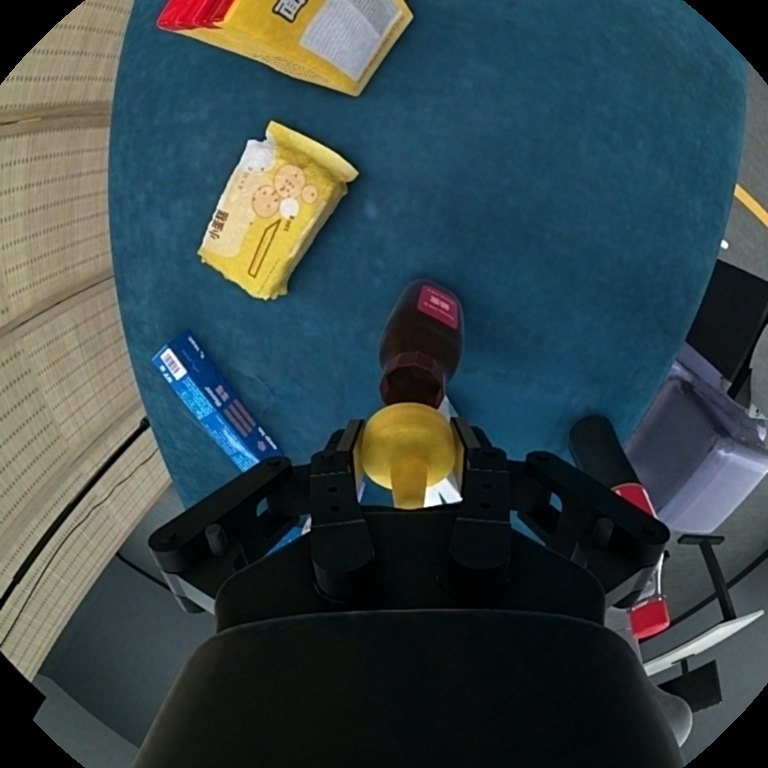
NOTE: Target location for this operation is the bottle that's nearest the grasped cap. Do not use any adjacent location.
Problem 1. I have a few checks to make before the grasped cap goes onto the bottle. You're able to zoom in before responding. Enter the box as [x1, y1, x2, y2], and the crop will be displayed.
[300, 320, 510, 530]
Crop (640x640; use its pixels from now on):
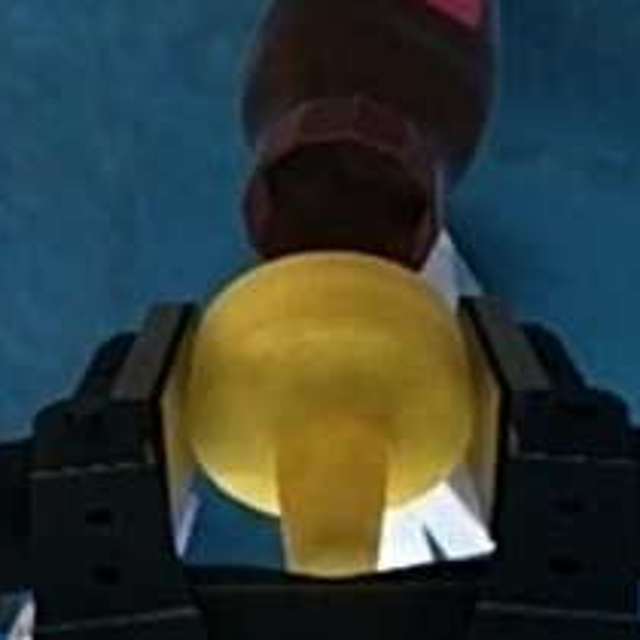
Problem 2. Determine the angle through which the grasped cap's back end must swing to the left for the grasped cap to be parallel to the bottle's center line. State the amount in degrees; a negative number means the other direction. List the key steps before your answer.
Leading end at (329, 358)
30 mm back along its center line: (332, 512)
If it were straight, that would be at (299, 506)
The difference has a component of 34.0 px to the right
At about 7.67 px/mm, that's 34.0 / 7.67 = 4.4 mm
Its back end leans asin(4.4 / 30) = 8° that way, so its leading end points to the left
Final answer: 8
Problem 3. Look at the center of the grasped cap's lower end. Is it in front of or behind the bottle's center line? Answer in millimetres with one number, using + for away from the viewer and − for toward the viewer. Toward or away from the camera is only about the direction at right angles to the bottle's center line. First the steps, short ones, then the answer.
Leading end at (329, 358), bottle at (340, 220)
Gap along the axis ≈ 31.4 mm
Pushed straight on, it lands at (351, 243)
Its miss has a component of 20.0 px away from the viewer
Scale that way ≈ 4.72 px/mm
Offset = 20.0 / 4.72 = 4.2 mm
Final answer: 4.2
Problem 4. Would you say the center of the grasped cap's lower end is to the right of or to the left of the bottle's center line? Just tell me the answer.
right
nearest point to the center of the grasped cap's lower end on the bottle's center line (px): (316, 334)
